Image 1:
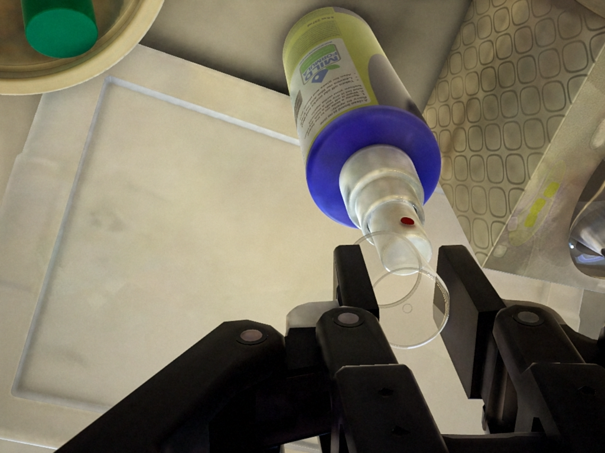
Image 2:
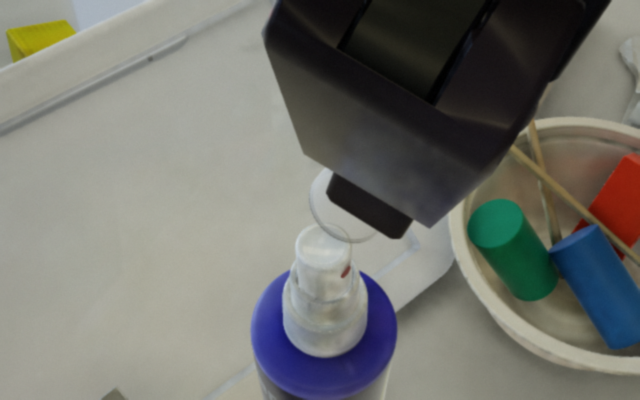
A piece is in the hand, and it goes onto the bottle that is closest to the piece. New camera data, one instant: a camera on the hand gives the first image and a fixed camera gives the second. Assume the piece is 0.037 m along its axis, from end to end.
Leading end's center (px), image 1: (382, 269)
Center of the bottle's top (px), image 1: (407, 255)
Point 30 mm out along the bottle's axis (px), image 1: (432, 320)
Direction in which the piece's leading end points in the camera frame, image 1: [-0.04, -0.19, 0.98]
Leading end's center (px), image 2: (347, 204)
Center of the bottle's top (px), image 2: (323, 244)
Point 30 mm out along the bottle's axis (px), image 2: (324, 181)
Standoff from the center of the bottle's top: 9.3 mm
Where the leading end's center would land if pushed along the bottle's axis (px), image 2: (346, 223)
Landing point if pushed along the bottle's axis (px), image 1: (376, 251)

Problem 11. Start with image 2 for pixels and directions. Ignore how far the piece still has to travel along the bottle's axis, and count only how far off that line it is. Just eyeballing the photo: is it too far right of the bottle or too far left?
It's too far right.

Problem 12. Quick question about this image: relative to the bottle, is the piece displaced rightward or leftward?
It's displaced rightward.

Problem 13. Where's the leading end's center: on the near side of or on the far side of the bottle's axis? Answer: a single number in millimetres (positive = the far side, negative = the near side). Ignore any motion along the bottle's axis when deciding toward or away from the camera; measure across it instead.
+7.6

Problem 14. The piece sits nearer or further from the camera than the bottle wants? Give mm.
Further, 7.6 mm.

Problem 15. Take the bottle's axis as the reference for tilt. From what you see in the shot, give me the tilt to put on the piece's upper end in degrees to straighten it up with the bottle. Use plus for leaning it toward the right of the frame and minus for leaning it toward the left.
-21°

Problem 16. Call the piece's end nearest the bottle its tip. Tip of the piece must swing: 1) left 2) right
2

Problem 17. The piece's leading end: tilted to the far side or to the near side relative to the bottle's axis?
Far side

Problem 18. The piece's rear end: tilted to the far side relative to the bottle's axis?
No
